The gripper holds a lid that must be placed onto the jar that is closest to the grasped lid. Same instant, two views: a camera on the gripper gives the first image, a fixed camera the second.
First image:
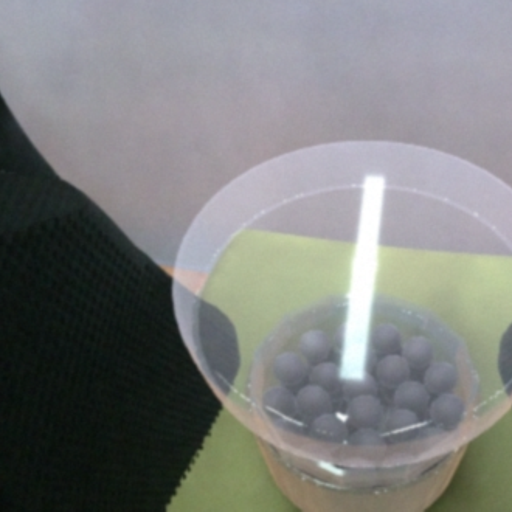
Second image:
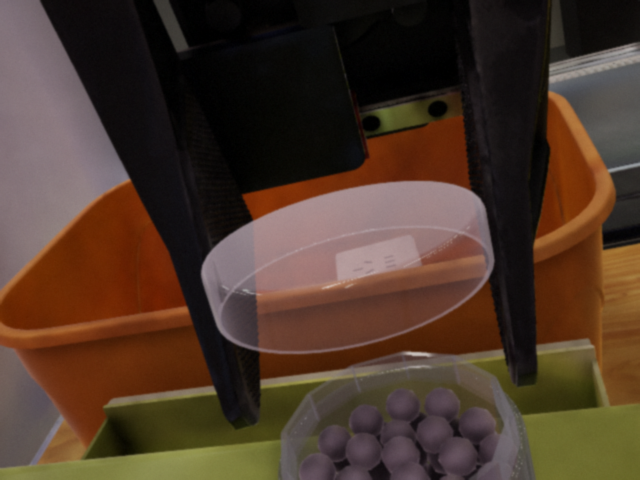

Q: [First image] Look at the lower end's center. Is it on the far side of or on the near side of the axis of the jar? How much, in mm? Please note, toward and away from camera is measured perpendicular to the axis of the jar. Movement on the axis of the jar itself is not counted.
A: 7.0 mm to the near side
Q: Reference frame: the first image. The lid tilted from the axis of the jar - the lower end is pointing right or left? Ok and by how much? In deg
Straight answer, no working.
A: 1° right
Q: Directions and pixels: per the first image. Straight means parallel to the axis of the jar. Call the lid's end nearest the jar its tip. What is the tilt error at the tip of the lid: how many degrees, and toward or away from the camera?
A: 6° away from the camera
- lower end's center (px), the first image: (367, 294)
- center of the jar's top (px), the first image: (363, 371)
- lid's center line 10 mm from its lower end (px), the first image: (367, 255)
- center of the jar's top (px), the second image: (391, 424)
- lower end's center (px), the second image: (351, 280)
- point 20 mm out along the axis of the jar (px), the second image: (370, 352)
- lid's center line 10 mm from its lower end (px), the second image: (340, 237)
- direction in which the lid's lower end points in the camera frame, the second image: [0.24, 0.92, 0.32]
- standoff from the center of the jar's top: 34.2 mm
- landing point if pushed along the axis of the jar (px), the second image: (388, 404)
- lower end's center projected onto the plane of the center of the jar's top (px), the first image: (364, 397)
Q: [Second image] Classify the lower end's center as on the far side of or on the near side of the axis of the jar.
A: far side
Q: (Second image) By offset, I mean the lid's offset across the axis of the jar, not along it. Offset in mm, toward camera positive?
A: -7.0 mm
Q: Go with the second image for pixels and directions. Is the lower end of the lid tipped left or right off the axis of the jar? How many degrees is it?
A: 2° left
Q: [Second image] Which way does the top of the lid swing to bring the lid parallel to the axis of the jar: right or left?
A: left
